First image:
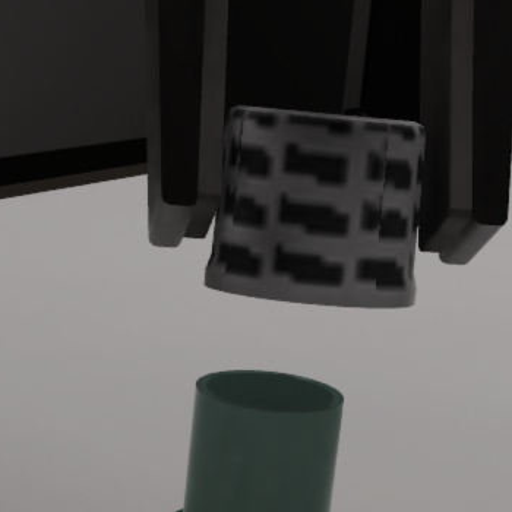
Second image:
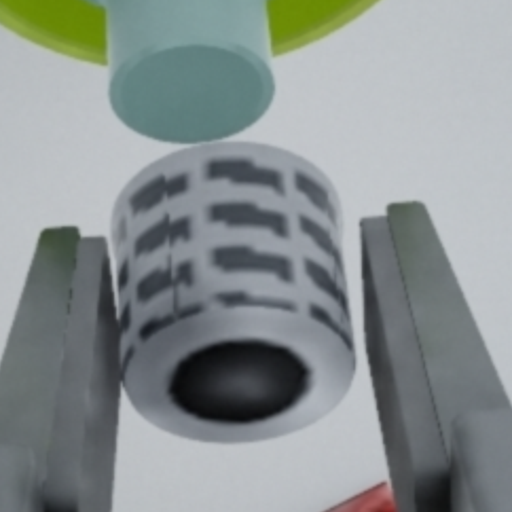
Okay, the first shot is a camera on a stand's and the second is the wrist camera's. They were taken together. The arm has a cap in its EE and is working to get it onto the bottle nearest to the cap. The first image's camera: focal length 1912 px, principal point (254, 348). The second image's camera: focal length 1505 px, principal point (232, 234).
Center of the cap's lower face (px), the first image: (309, 293)
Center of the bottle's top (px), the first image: (269, 390)
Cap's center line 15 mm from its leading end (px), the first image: (320, 177)
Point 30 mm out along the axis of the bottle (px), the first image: (292, 169)
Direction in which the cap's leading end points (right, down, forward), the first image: [-0.09, 0.99, 0.13]
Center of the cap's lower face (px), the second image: (226, 223)
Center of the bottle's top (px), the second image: (192, 93)
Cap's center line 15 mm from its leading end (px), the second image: (234, 323)
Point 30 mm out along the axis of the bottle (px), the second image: (204, 305)
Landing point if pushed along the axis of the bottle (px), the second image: (219, 124)
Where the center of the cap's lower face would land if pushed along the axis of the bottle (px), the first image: (297, 405)
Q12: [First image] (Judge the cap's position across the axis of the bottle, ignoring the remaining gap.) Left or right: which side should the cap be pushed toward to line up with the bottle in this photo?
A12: left
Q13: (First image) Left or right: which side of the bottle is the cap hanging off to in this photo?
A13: right
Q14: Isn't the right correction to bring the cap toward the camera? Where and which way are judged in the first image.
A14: No
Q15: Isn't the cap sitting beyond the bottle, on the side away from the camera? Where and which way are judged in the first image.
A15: No
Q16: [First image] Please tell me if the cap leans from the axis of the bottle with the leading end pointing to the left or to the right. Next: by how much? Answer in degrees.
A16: 1 deg right
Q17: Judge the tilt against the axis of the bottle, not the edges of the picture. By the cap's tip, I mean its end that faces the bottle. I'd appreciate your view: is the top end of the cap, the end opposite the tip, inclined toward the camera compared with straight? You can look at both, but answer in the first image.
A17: No
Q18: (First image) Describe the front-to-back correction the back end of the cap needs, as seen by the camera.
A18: Leaning toward the camera
